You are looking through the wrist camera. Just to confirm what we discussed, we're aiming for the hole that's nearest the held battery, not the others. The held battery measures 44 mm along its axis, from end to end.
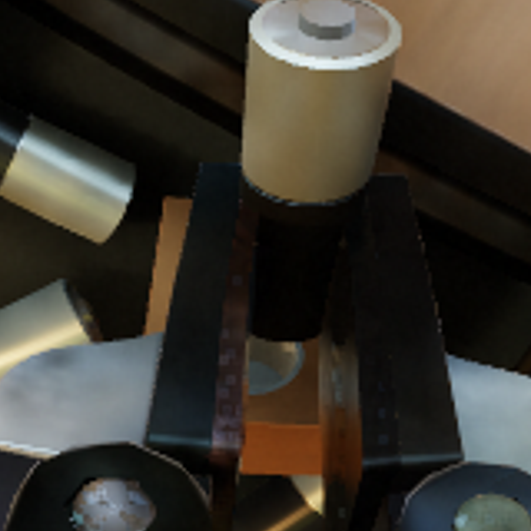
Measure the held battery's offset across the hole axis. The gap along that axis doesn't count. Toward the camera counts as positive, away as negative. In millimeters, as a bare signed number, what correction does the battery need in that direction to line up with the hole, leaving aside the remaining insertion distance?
-1.9

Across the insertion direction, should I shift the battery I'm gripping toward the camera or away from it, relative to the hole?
I should shift it away from the camera.

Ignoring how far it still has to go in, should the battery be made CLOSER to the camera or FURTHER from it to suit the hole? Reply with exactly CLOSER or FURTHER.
FURTHER

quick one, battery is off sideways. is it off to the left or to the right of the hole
to the right

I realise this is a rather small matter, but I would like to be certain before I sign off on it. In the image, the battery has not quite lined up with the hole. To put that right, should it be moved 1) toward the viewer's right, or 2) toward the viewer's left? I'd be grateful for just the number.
2

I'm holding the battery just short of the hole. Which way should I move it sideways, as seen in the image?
Left.
